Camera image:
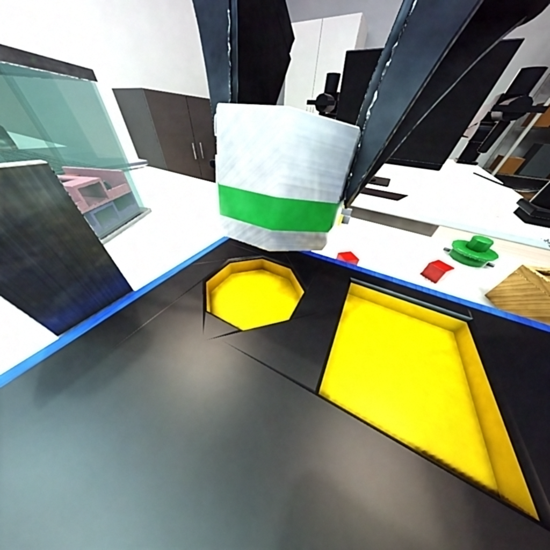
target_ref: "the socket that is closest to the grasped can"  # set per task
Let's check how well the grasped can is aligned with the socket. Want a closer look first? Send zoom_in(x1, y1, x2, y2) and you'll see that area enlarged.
zoom_in(90, 70, 380, 360)
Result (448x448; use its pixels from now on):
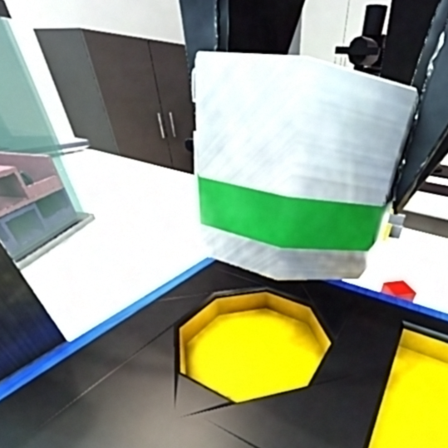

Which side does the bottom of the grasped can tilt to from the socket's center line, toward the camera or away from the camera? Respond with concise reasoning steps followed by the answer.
If it were straight, the grasped can would be seen about 64° from end-on
It's seen about 73° from end-on
Its top leans 73 - 64 = 9° away from the camera, so its bottom points toward the camera
=> toward

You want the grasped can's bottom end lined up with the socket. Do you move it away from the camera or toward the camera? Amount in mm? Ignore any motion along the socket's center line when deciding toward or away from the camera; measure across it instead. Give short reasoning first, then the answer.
Bottom at [286, 244], socket at [255, 331]
Gap along the axis ≈ 27.0 mm
Pushed straight in, it lands at [281, 324]
Its miss has a component of 7.0 px away from the camera
Scale that way ≈ 2.23 px/mm
Offset = 7.0 / 2.23 = 3.1 mm
=> 3.1 mm toward

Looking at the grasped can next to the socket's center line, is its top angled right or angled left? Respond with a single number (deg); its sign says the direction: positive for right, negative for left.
6
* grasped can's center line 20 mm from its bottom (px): [299, 151]
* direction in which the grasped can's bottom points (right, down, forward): [-0.14, 0.84, 0.52]
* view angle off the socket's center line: 46°
